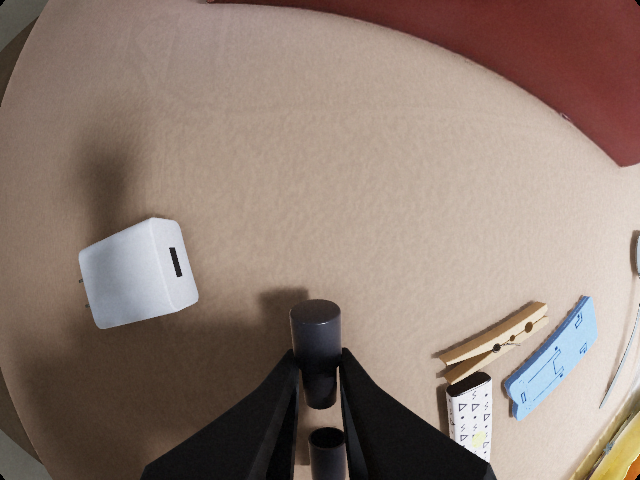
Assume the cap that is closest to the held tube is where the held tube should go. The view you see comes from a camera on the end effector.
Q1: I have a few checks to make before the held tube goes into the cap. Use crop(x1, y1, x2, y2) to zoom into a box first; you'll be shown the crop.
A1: crop(200, 250, 430, 480)
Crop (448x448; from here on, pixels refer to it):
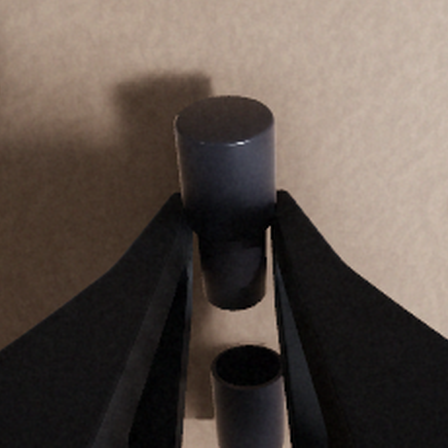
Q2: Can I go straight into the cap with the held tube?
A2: Not yet. Swing the held tube's rear end 14° to the far side, pivoting on its leading end. Move the held tube 2.1 mm right and 1.7 mm to the far side. Then guide it straight in.
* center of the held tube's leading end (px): (235, 288)
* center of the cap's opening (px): (247, 365)
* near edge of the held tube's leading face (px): (236, 311)
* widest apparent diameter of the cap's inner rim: 66 px
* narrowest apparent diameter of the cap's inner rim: 40 px
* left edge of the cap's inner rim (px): (214, 366)
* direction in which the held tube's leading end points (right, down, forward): [0.04, 0.97, 0.24]
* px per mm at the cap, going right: 4.3
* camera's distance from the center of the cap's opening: 13.7 cm
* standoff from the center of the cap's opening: 24.9 mm
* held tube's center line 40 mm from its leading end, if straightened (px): (227, 113)
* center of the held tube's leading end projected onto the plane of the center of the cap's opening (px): (239, 370)
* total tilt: 15°
